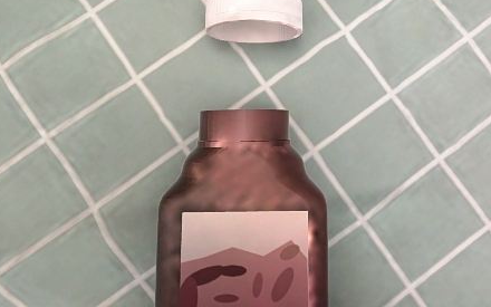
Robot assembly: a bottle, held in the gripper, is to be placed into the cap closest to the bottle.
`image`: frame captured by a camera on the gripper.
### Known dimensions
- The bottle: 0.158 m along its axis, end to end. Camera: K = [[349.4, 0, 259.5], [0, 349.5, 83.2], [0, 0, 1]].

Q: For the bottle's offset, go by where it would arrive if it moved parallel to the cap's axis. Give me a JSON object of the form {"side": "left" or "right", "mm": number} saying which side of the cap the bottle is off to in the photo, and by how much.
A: {"side": "left", "mm": 3.7}
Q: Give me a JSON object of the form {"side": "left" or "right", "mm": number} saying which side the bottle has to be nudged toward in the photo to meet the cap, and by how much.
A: {"side": "right", "mm": 3.7}
